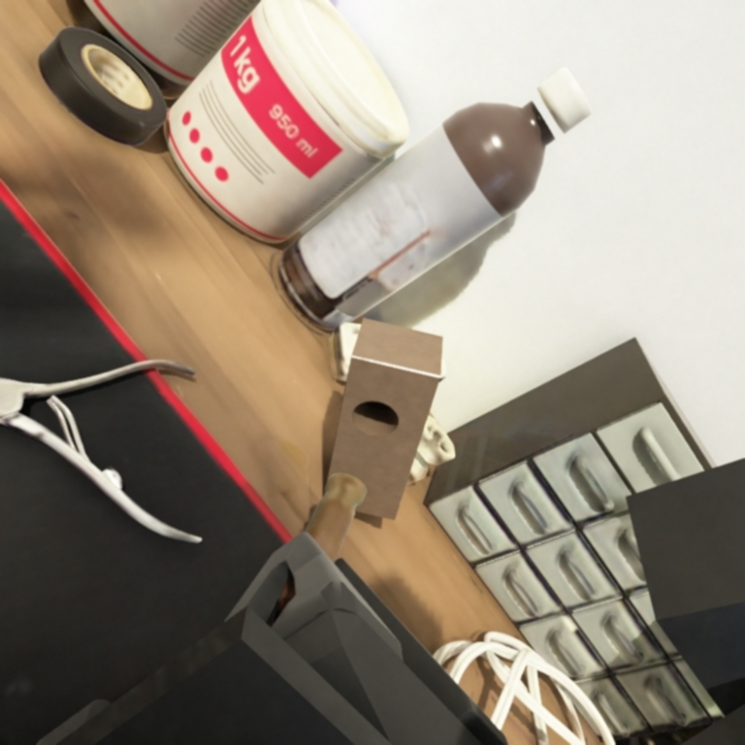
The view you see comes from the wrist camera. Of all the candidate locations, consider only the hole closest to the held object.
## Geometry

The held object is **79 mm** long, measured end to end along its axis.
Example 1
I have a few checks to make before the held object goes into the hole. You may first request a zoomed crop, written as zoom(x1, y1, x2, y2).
zoom(270, 370, 470, 570)
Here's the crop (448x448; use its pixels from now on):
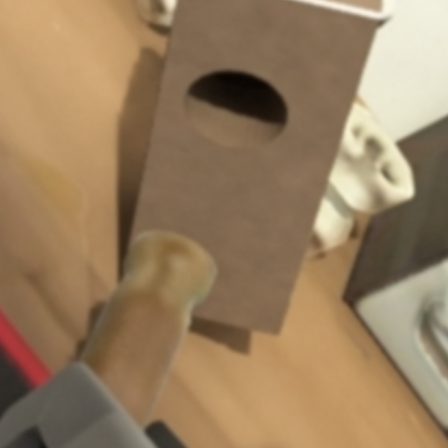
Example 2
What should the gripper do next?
Tilt the held object's rear end 8° right and 4° toward the camera, pivoting on its leading end. Shift the held object 4.8 mm right and 5.9 mm toward the camera. Then guide it straight in.
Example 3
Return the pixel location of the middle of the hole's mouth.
[235, 110]
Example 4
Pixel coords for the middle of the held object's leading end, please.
[175, 255]
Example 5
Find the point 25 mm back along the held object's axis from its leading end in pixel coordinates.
[125, 373]
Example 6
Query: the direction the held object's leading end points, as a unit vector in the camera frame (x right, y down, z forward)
[0.28, -0.57, 0.77]
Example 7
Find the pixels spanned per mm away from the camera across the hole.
4.0
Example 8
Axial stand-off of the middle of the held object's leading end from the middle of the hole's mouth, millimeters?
34.9 mm
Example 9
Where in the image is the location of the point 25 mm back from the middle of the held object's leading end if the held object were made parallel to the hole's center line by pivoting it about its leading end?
[147, 372]
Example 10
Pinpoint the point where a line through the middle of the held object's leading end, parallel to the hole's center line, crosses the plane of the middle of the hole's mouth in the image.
[206, 127]
